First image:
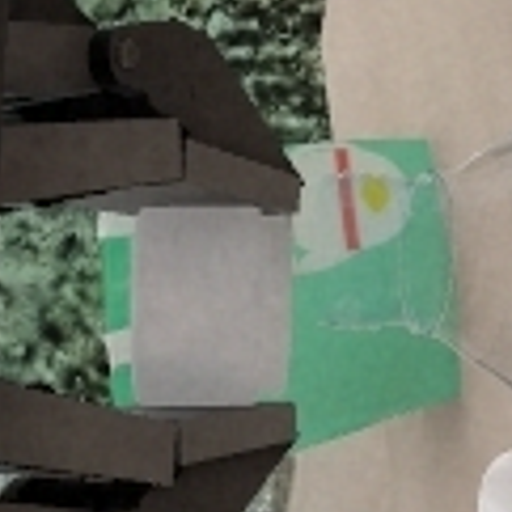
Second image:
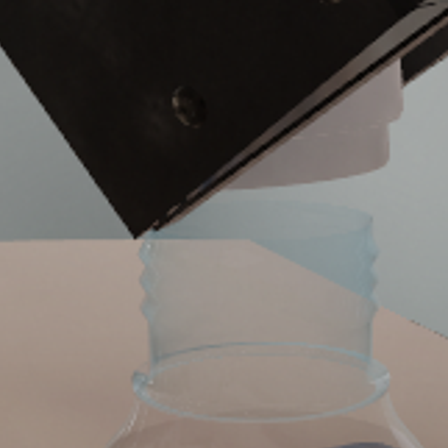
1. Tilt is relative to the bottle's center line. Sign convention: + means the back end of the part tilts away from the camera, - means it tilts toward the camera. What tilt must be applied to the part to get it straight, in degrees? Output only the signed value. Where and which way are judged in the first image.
-4

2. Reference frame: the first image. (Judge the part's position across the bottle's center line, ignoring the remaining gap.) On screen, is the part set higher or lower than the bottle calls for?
lower

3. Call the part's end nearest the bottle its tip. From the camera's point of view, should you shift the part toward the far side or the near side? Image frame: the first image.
The far side

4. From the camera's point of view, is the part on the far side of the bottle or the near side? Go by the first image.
The near side
